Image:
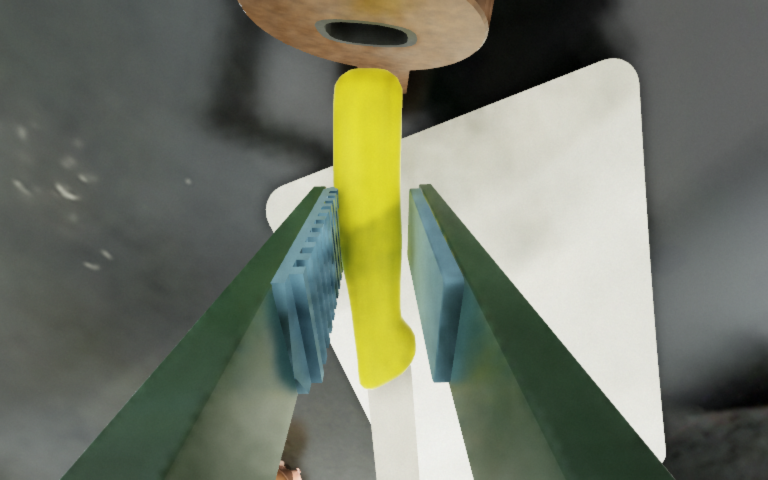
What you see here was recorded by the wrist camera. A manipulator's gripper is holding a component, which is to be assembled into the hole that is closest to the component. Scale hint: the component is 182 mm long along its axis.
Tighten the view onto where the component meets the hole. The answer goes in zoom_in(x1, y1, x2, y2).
zoom_in(160, 0, 510, 350)
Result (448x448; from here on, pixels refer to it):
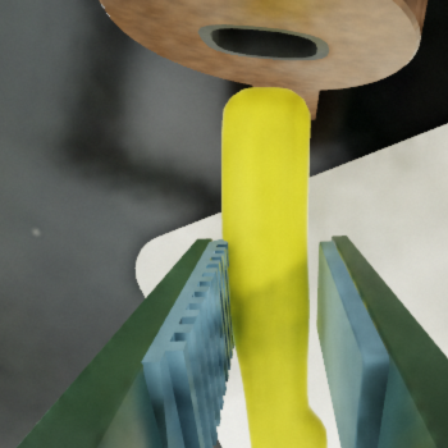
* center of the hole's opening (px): (264, 44)
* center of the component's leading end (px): (261, 89)
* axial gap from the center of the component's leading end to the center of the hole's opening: 8.3 mm
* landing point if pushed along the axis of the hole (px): (265, 45)
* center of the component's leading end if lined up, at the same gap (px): (261, 88)
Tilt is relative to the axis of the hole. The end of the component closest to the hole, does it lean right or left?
It leans left.
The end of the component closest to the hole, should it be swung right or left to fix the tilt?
It should be swung right.
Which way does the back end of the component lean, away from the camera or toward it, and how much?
Toward the camera, 13 degrees.
